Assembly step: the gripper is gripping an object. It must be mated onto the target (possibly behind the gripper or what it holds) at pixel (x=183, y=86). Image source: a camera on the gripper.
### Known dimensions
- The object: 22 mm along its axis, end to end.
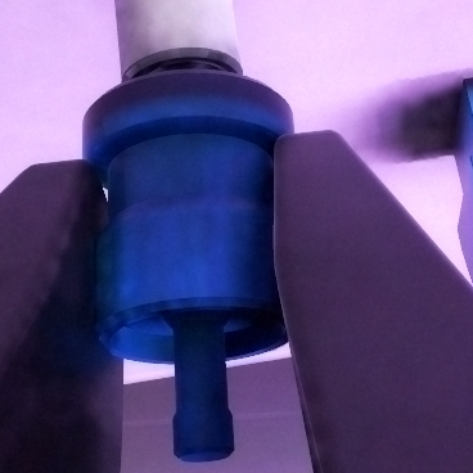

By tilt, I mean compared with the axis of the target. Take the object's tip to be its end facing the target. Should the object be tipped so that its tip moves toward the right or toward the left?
Its tip should move toward the left.
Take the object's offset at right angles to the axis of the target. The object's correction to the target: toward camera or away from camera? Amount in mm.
Away from camera, 1.8 mm.
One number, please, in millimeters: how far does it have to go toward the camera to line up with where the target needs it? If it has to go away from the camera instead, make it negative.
-1.8 mm
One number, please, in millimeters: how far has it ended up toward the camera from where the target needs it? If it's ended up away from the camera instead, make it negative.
+1.8 mm
